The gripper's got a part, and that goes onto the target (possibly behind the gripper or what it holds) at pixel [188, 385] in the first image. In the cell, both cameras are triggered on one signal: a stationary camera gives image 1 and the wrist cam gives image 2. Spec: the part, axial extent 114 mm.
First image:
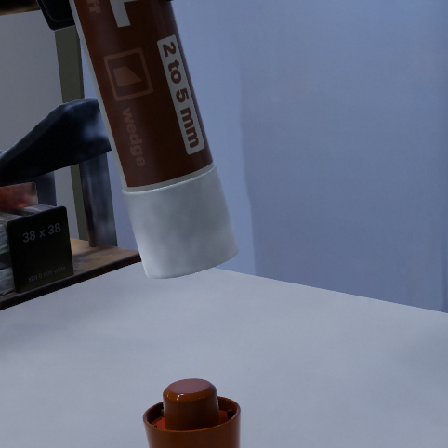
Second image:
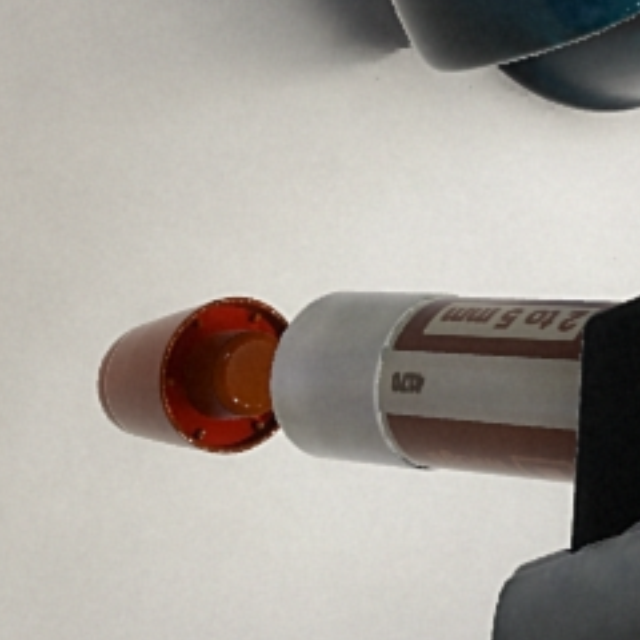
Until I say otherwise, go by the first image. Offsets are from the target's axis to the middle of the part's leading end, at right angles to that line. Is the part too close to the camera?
No.
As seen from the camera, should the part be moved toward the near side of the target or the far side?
near
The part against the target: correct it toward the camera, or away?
toward the camera
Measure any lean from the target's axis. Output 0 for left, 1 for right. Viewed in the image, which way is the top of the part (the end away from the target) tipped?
0
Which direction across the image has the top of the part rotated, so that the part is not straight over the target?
Left
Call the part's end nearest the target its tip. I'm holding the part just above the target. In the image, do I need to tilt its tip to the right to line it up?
No
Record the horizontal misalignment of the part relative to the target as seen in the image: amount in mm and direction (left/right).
3 mm right
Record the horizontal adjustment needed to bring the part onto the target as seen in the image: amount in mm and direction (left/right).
3 mm left
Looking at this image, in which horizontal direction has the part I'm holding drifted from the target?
To the right.
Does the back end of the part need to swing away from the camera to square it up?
No
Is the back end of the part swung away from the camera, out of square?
Yes
